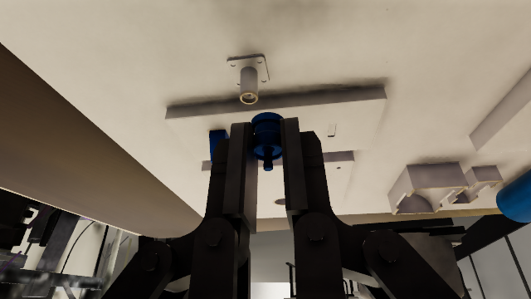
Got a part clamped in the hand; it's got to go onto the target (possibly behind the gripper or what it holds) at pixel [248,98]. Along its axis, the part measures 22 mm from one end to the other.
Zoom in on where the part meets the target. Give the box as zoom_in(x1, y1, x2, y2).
zoom_in(200, 60, 320, 180)
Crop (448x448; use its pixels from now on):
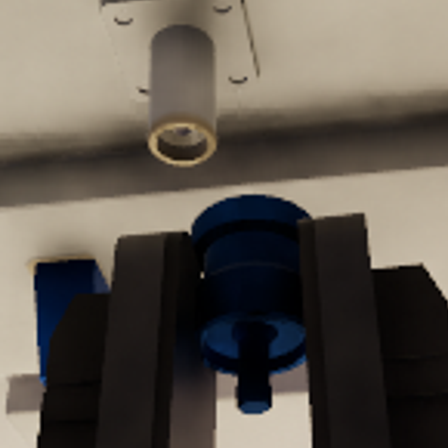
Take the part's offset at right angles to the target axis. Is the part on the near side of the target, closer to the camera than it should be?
Yes
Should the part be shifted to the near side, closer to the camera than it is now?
No
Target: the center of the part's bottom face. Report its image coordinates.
(254, 229)
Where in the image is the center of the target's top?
(181, 144)
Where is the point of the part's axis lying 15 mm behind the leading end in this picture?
(255, 348)
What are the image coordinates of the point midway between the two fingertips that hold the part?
(254, 329)
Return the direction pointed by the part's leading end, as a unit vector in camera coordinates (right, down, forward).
[0.00, -0.87, 0.50]
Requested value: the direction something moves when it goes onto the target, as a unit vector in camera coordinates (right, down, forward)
[0.00, -0.87, 0.49]
